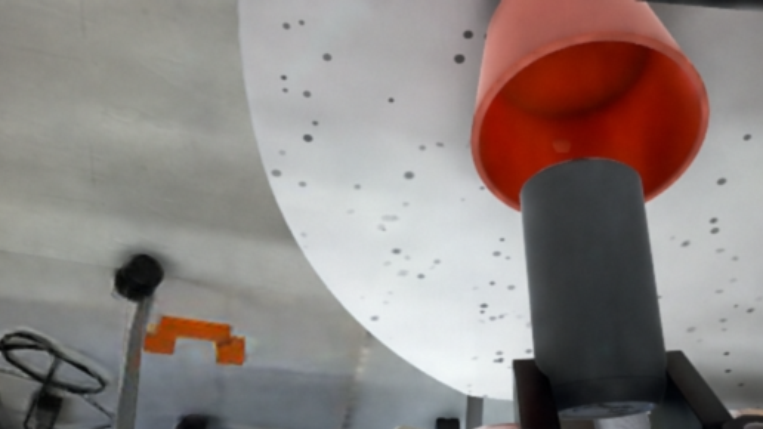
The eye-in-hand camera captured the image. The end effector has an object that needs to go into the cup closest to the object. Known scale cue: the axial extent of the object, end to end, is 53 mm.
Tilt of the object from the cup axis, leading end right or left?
right
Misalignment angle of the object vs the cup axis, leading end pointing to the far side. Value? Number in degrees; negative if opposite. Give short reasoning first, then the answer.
If it were straight, the object would be seen about 45° from end-on
It's seen about 64° from end-on
Its rear end leans 64 - 45 = 19° to the far side, so its leading end points to the near side
Answer: -19
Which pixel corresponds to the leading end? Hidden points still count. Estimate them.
(579, 182)
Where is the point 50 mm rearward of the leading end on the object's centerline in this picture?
(603, 396)
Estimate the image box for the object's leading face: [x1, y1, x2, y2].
[520, 153, 638, 207]
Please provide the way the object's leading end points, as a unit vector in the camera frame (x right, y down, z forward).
[-0.07, -0.96, 0.28]
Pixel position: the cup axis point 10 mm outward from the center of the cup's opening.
(596, 168)
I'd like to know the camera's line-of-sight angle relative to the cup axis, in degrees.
42°
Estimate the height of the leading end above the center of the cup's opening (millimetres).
13.6 mm
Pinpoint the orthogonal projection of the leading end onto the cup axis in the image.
(599, 179)
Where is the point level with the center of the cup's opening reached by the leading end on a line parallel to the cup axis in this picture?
(571, 143)
